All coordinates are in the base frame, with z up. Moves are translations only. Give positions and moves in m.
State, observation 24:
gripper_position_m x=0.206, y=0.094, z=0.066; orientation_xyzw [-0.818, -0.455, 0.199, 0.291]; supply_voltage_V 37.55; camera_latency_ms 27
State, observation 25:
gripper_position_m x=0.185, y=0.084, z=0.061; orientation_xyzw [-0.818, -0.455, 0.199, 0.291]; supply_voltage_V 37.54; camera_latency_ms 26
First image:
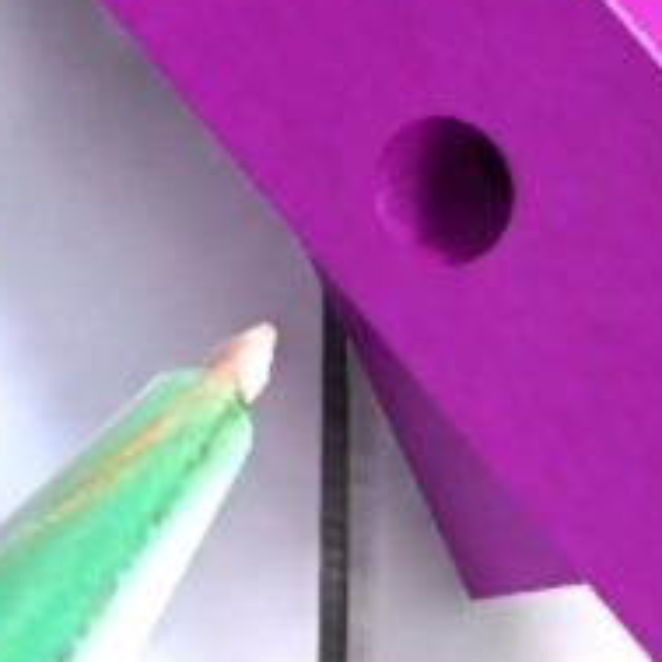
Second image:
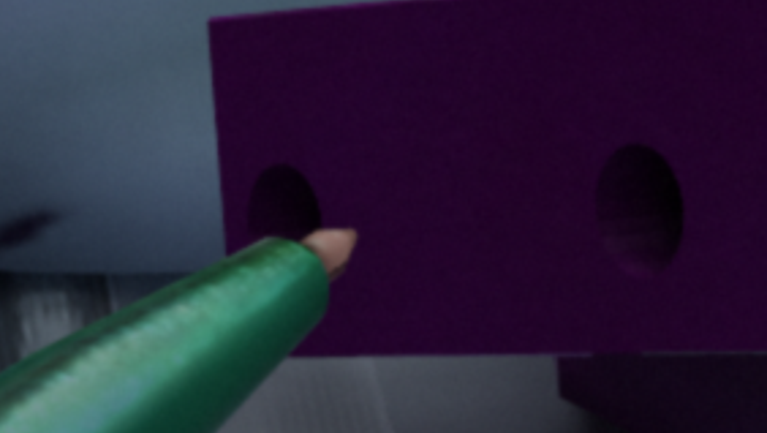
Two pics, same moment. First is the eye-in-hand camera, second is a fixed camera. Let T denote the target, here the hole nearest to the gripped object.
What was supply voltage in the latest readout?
37.54 V

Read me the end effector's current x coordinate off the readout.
0.185

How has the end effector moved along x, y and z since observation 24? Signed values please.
x=-0.021, y=-0.010, z=-0.005

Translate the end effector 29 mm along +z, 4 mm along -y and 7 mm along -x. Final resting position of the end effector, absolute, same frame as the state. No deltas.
x=0.178, y=0.080, z=0.090
